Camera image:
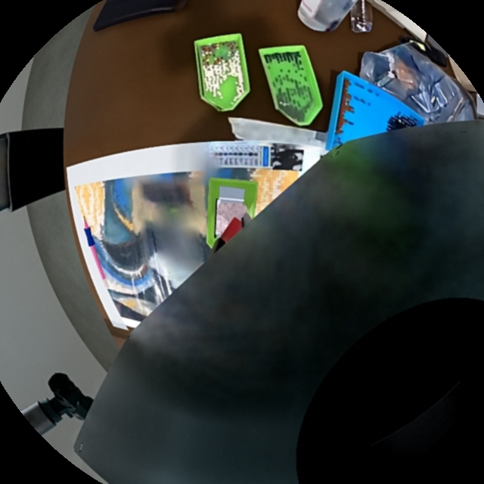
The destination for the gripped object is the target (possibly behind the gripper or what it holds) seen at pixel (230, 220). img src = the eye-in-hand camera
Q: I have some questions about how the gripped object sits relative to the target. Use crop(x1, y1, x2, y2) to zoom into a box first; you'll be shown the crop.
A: crop(200, 180, 300, 280)
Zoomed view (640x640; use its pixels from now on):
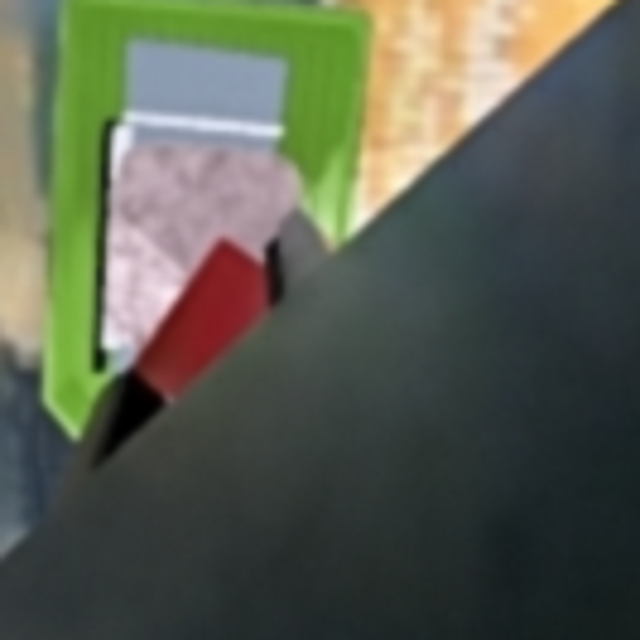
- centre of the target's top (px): [199, 260]
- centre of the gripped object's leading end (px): [246, 351]
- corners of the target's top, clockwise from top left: [118, 153], [297, 171], [276, 363], [108, 344]
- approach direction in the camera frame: [0.05, -0.43, 0.90]
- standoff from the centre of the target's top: 33.9 mm
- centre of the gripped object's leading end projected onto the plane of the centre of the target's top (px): [260, 267]

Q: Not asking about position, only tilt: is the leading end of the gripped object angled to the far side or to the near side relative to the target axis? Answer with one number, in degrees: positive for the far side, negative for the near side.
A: 6
